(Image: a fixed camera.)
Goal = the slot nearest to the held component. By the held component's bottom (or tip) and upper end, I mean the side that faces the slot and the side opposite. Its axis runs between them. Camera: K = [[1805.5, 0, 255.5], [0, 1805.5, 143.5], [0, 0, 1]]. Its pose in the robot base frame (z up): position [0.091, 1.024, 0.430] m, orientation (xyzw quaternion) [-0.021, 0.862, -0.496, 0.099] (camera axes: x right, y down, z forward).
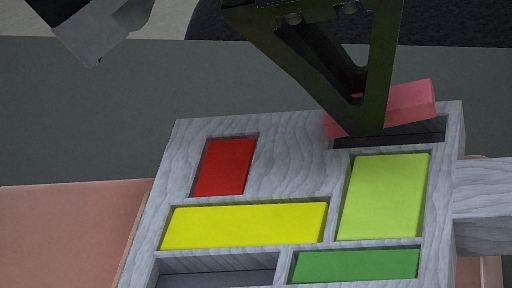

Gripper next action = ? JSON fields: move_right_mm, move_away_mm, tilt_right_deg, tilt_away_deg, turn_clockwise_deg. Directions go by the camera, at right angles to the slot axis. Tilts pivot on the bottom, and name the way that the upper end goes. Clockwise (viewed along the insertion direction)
{"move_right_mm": 1.5, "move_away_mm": -5.2, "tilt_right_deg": 6, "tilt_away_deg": 1, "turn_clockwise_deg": 6}
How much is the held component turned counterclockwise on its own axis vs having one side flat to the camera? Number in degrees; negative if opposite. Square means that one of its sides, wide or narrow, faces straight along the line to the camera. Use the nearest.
-6
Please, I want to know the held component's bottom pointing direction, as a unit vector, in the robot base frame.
[-0.11, -0.02, -0.99]
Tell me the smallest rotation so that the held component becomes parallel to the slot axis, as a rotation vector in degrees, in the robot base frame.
[1, -6, 0]
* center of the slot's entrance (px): [387, 130]
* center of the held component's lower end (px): [381, 117]
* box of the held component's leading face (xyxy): [327, 93, 437, 140]
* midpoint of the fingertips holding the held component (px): [367, 117]
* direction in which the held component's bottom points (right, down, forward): [0.26, 0.83, 0.49]
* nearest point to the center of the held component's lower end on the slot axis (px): [386, 123]
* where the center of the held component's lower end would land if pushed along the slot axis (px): [382, 124]
